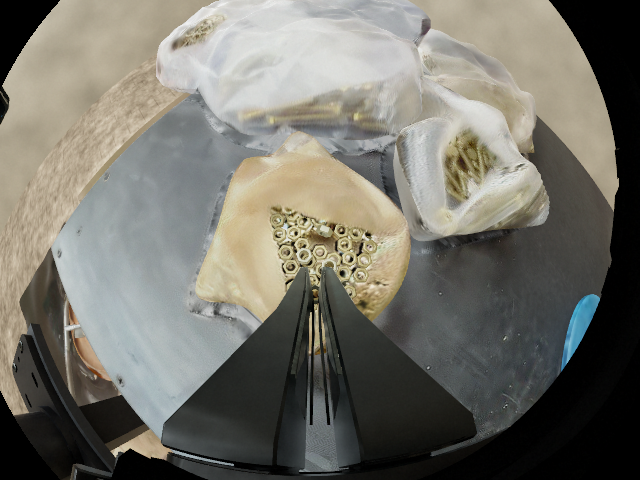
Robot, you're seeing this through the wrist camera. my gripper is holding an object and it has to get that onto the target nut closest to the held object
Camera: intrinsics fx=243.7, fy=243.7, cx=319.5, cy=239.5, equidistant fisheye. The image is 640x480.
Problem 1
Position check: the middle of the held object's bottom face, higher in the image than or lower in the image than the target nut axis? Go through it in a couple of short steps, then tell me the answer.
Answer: Leading end at (314,292), target nut at (311,281)
Gap along the axis ≈ 20.3 mm
Pushed straight on, it lands at (313,296)
Its miss has a component of 15.6 px toward the bottom of the picture
Scale that way ≈ 1.86 px/mm
Offset = 15.6 / 1.86 = 8.4 mm
Answer: lower
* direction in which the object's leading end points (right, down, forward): [-0.02, -0.04, 1.00]
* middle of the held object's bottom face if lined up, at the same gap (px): (311,274)
